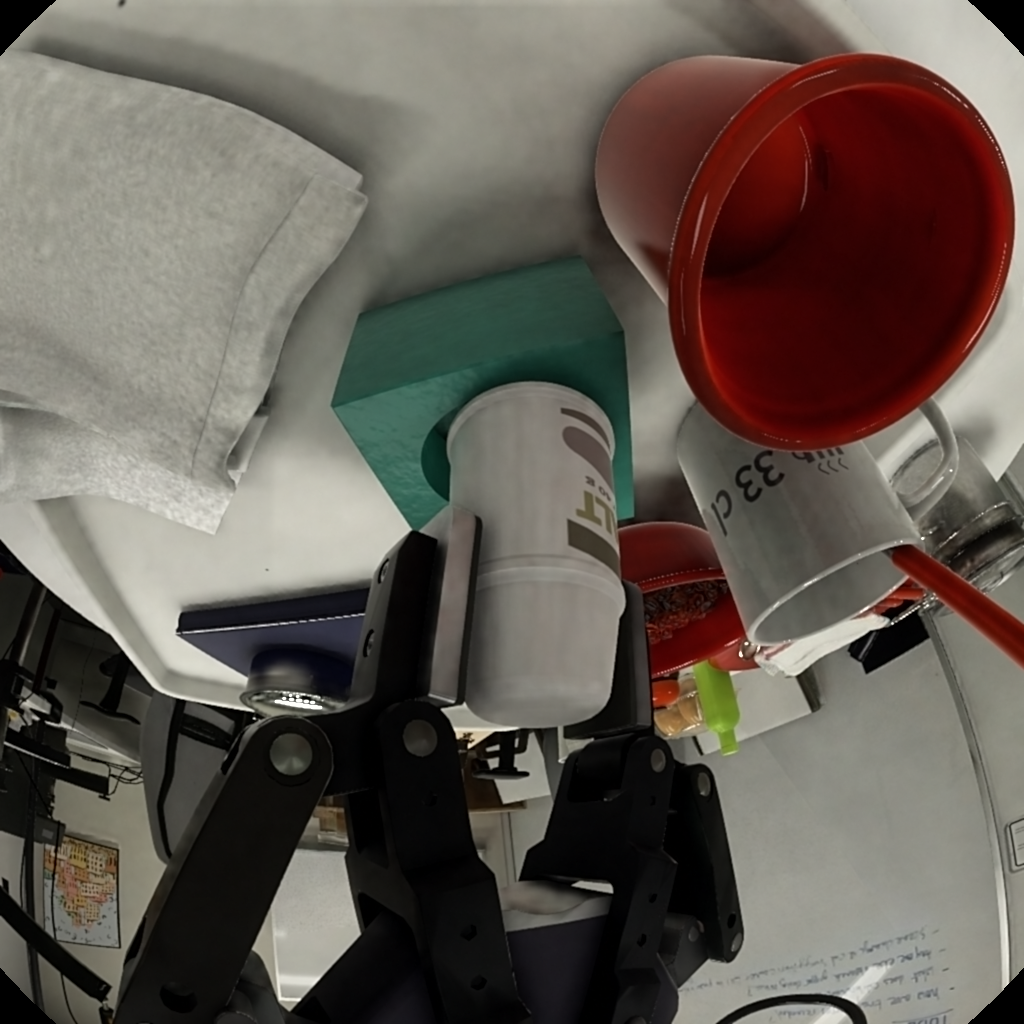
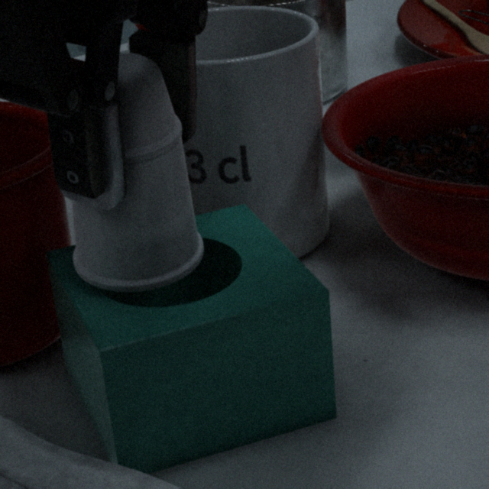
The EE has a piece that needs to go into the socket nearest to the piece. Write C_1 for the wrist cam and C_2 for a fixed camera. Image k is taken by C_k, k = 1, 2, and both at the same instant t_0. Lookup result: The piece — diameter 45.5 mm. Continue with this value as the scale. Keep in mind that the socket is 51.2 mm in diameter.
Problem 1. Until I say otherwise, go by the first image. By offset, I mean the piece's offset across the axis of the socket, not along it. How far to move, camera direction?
8.8 mm away from the camera.
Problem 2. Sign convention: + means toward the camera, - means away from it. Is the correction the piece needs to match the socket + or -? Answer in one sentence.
The correction is -.
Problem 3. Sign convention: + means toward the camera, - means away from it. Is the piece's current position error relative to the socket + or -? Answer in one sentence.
The error is +.
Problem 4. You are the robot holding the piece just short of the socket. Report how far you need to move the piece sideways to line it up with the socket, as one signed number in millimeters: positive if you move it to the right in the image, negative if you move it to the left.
-6.8 mm
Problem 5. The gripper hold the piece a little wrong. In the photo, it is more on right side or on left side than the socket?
Right side
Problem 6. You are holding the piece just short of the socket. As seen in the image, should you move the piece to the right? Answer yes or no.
No
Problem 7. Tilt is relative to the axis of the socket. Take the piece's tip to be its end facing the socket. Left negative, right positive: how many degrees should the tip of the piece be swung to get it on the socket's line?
-6°
